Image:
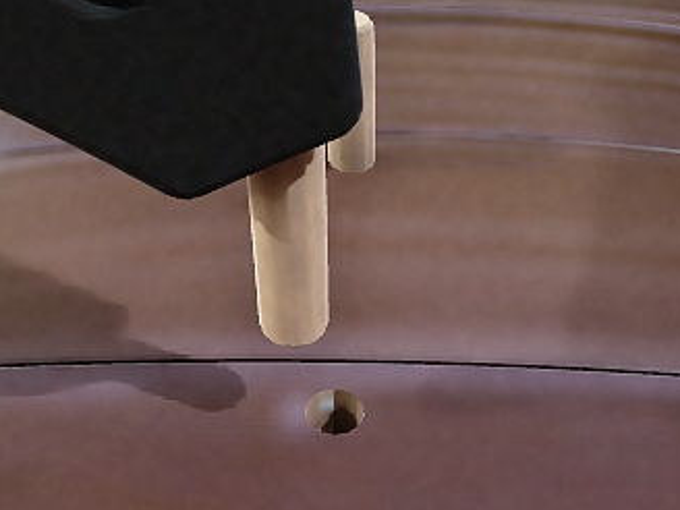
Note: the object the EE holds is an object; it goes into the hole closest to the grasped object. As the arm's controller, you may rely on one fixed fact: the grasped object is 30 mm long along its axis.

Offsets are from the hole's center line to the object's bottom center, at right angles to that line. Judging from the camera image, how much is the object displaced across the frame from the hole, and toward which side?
3.4 mm toward the left
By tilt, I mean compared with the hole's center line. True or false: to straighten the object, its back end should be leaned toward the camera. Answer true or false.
true
